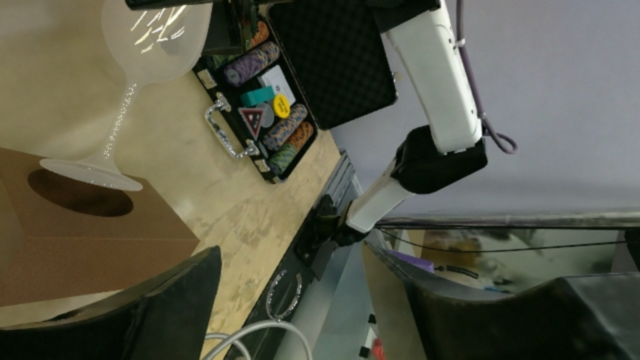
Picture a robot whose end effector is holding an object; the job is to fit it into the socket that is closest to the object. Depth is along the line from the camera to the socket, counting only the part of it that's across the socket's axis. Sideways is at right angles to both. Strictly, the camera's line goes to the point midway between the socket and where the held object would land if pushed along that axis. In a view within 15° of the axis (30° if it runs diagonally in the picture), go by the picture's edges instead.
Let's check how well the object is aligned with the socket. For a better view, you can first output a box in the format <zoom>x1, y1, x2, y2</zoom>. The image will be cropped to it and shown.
<zoom>0, 0, 350, 350</zoom>
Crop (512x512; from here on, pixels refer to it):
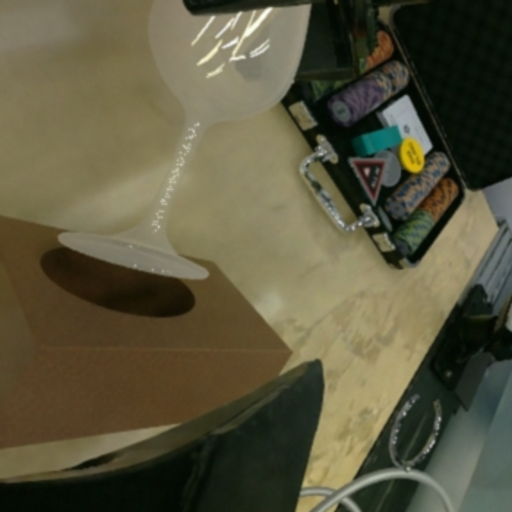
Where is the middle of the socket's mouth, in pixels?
[126, 280]
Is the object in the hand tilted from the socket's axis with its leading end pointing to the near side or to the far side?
Near side
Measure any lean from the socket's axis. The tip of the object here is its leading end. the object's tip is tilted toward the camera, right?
yes
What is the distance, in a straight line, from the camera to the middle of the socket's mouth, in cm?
31.6 cm
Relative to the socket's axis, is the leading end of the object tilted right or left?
Right
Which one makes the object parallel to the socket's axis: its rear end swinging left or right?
Right
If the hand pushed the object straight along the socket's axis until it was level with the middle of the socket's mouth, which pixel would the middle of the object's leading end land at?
[126, 280]
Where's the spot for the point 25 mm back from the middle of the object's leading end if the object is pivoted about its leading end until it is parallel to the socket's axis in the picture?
[160, 224]
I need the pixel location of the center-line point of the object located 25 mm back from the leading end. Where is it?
[155, 220]
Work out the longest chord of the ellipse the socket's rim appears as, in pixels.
161 px
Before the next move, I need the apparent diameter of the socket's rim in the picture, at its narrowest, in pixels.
57 px
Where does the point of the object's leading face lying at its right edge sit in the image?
[206, 277]
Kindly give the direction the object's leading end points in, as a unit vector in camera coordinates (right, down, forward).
[-0.34, 0.94, -0.07]
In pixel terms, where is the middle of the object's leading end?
[139, 259]
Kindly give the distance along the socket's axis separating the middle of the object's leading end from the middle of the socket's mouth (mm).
15.2 mm
